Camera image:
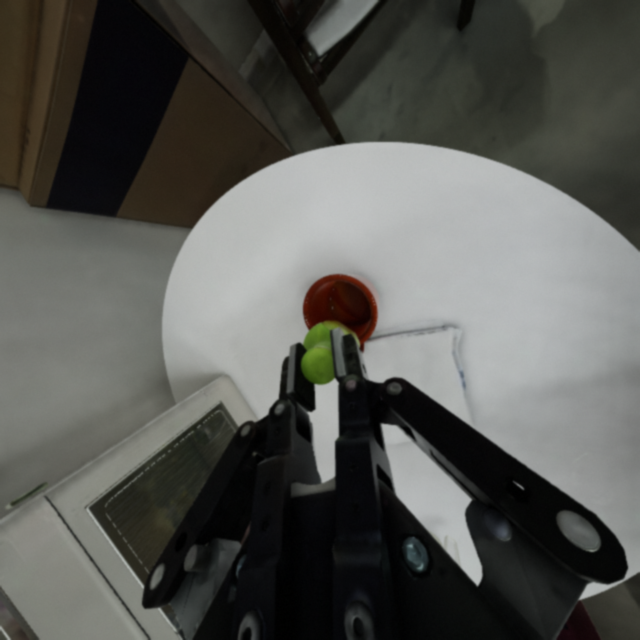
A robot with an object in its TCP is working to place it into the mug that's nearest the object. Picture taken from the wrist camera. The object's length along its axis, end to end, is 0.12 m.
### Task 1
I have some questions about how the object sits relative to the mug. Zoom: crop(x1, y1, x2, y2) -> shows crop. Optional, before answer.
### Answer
crop(220, 230, 430, 440)
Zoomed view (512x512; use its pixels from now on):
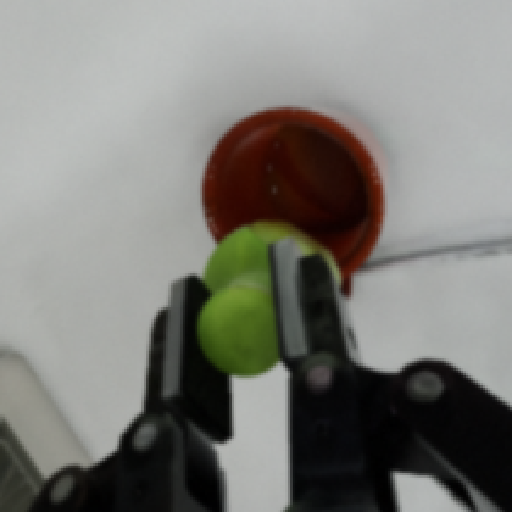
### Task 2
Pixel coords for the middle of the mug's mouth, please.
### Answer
[285, 205]
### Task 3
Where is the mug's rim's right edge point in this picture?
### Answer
[374, 213]
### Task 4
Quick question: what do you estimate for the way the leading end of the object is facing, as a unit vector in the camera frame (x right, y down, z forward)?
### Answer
[0.21, -0.07, 0.98]
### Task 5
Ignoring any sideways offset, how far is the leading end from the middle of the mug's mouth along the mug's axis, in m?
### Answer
Hard to tell from this far: about 0.0000 to 0.0240 m. A closer look would help.
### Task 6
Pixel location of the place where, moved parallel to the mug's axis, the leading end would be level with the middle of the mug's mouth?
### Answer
[303, 245]
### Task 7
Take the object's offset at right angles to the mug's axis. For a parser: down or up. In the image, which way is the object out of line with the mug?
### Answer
down
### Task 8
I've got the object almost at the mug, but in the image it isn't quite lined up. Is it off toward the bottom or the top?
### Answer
bottom
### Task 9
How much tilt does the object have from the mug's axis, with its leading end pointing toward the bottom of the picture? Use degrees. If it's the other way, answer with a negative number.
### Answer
12.6
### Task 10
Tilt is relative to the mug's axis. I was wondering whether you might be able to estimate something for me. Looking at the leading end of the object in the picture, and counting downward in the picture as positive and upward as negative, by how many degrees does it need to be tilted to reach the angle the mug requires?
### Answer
-12.6°
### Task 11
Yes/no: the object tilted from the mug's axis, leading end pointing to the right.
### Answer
No
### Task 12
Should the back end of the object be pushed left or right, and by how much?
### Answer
Left, 9.0°
